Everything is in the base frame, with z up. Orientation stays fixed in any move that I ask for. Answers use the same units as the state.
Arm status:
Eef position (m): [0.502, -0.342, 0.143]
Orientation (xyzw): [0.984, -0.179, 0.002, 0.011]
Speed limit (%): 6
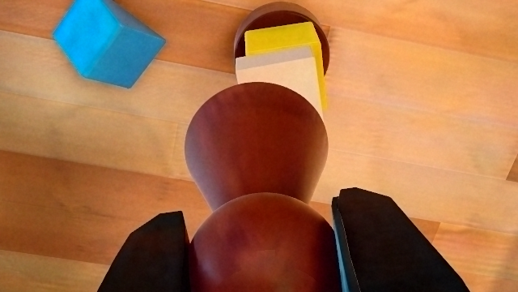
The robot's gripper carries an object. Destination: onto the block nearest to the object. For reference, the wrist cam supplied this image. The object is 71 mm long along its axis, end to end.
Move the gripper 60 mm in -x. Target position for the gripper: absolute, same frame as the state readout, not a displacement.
[0.442, -0.342, 0.143]
